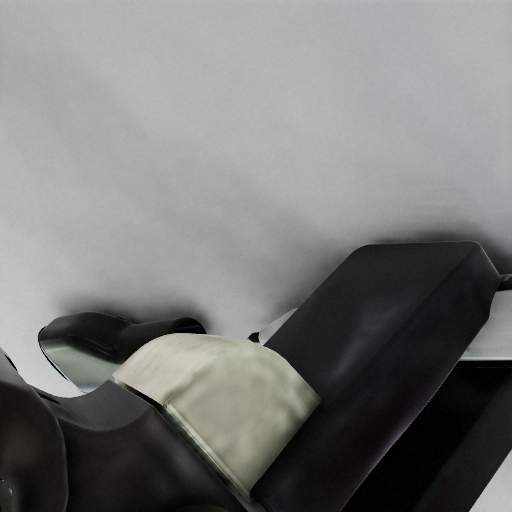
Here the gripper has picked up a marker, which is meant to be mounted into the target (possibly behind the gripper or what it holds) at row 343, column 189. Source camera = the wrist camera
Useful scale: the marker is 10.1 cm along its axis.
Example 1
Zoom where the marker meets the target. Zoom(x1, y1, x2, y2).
zoom(150, 230, 320, 400)
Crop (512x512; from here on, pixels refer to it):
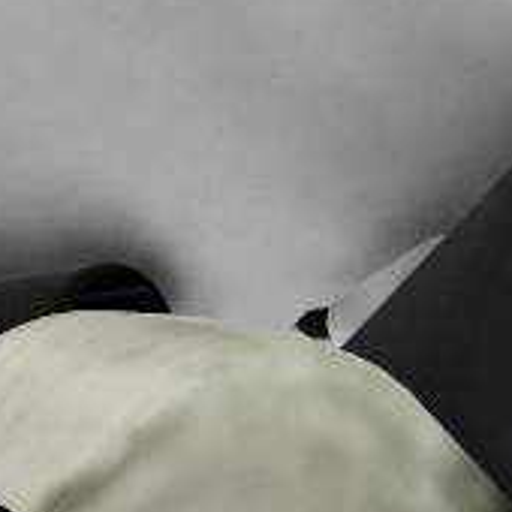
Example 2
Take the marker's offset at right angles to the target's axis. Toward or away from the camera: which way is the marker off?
Away from the camera
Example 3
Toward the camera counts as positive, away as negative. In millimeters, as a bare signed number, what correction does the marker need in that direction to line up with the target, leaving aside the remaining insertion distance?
3.4
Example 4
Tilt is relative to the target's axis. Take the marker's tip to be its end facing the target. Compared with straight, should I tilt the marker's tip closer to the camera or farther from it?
Closer to the camera.
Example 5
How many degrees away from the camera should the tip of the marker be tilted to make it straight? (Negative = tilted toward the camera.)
-8°
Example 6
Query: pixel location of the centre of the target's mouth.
(119, 341)
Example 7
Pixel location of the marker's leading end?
(292, 326)
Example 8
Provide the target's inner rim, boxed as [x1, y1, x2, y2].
[66, 274, 169, 409]
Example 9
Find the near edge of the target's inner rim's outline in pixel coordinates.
(65, 346)
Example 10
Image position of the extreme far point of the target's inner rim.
(171, 335)
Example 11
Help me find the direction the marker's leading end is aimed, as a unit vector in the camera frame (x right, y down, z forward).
[-0.63, 0.15, 0.76]
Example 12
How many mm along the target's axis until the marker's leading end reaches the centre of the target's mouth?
12.0 mm
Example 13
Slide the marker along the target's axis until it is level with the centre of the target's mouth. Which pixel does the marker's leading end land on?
(160, 339)
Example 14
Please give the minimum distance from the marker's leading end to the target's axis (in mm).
3.4 mm
